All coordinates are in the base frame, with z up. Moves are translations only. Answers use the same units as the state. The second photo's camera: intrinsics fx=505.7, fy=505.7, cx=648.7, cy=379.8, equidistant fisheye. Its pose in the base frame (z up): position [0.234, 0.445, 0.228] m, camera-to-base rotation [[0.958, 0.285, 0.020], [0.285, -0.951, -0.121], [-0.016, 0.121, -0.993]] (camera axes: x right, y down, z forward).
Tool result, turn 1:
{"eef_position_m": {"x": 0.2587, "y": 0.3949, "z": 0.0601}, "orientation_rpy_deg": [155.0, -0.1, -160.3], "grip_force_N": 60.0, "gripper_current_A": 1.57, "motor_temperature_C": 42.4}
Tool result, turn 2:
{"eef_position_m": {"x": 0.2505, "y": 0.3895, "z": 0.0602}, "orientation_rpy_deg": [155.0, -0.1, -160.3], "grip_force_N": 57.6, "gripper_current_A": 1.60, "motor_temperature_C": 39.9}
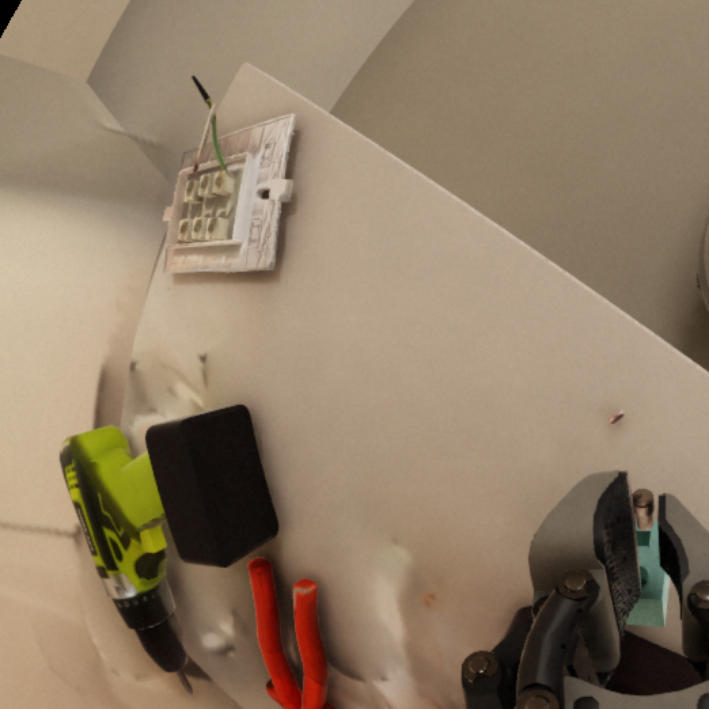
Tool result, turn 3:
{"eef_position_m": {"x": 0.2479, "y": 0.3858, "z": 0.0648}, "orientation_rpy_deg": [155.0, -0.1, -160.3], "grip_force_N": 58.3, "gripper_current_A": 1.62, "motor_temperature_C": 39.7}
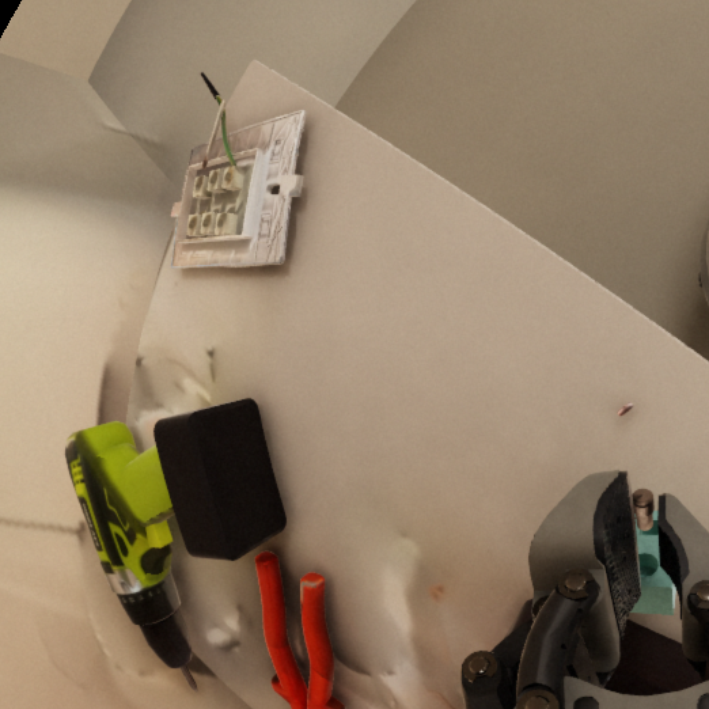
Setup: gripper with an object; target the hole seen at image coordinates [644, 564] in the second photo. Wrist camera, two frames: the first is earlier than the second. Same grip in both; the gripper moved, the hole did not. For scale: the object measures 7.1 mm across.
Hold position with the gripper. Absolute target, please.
{"x": 0.2479, "y": 0.3858, "z": 0.0648}
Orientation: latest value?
[155.0, -0.1, -160.3]
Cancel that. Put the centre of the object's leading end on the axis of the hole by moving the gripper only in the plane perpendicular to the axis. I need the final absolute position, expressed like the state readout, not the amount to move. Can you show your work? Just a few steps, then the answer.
Now at {"x": 0.2479, "y": 0.3858, "z": 0.0648}
Move by {"x": -0.0013, "y": -0.0020, "z": 0.0025}
x: 0.2479 - 0.0013 = 0.2466
y: 0.3858 - 0.0020 = 0.3838
z: 0.0648 + 0.0025 = 0.0673
Answer: {"x": 0.2466, "y": 0.3838, "z": 0.0673}
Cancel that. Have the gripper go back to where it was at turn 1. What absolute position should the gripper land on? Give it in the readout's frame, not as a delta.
{"x": 0.2587, "y": 0.3949, "z": 0.0601}
